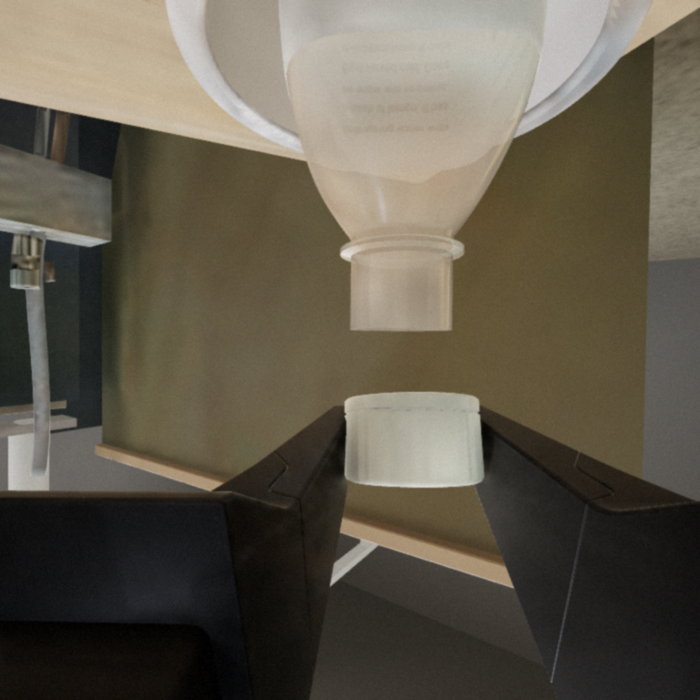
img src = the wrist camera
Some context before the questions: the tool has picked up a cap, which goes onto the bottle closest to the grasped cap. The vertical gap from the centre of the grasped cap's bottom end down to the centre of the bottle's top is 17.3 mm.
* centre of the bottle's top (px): (400, 330)
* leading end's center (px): (410, 400)
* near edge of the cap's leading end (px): (410, 391)
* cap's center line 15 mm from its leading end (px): (412, 463)
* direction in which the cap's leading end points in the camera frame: [0.00, -0.97, 0.23]
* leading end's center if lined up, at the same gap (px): (399, 399)
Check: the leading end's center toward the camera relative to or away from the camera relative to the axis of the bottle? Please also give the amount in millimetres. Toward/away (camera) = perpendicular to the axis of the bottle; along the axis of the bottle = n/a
Can't tell exactly from this view: probably between 22.0 mm toward and 8.0 mm away. I'd look again from closer, or from another side.
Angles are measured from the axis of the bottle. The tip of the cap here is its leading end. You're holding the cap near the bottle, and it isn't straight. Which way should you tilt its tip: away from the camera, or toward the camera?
toward
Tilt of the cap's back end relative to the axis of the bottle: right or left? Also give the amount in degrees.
right, 2 degrees
